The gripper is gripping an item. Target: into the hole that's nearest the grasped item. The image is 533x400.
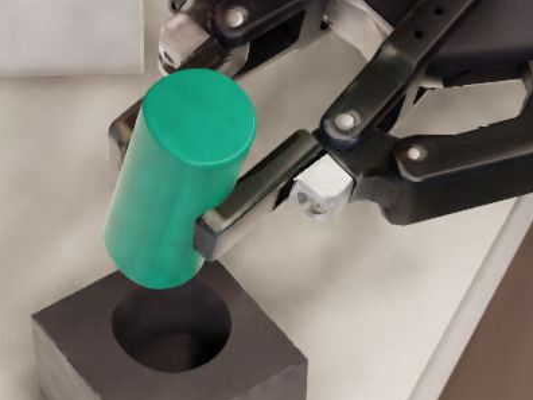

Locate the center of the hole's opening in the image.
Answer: (171, 324)
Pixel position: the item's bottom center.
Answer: (155, 243)
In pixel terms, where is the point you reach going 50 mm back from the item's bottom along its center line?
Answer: (190, 143)
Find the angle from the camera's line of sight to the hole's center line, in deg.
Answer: 38 deg
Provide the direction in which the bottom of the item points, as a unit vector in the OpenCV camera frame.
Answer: [-0.27, 0.46, 0.85]
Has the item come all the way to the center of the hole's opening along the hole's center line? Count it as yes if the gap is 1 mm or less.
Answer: no
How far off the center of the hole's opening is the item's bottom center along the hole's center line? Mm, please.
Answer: 33 mm
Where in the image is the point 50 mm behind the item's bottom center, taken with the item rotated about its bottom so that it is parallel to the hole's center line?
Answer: (149, 110)
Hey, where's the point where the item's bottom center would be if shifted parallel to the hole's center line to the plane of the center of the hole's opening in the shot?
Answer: (158, 321)
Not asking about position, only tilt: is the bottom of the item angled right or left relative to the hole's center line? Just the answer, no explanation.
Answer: left
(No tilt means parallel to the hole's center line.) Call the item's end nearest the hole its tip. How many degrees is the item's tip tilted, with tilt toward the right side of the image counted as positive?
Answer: -11°
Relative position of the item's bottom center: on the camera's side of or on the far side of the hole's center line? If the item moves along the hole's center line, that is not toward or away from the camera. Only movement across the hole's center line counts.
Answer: far side
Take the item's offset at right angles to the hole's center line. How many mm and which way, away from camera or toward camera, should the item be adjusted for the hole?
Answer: 1 mm toward the camera.
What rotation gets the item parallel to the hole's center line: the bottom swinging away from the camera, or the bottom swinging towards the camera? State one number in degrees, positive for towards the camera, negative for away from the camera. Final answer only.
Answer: 11
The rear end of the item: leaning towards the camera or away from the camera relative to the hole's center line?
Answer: towards
